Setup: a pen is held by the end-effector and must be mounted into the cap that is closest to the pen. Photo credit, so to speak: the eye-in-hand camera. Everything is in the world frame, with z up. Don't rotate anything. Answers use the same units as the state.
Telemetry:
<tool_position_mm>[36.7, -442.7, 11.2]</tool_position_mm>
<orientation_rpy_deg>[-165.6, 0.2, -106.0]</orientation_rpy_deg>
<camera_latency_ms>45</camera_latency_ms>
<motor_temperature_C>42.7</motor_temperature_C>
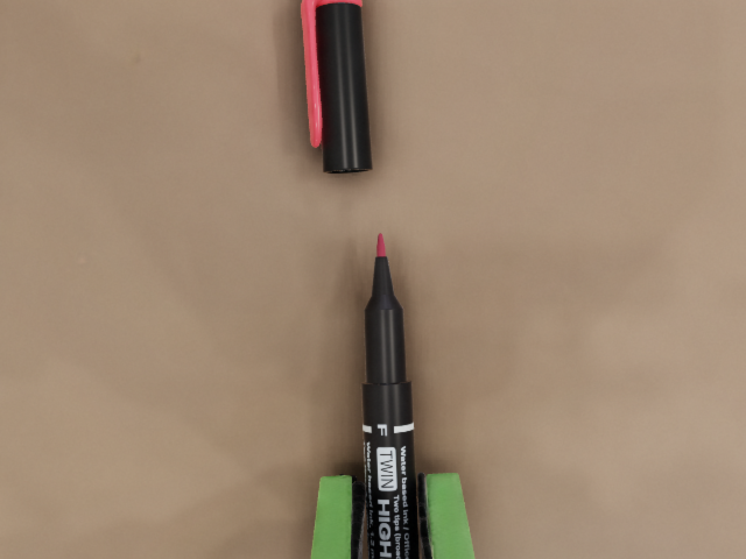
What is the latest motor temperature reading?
42.7 C
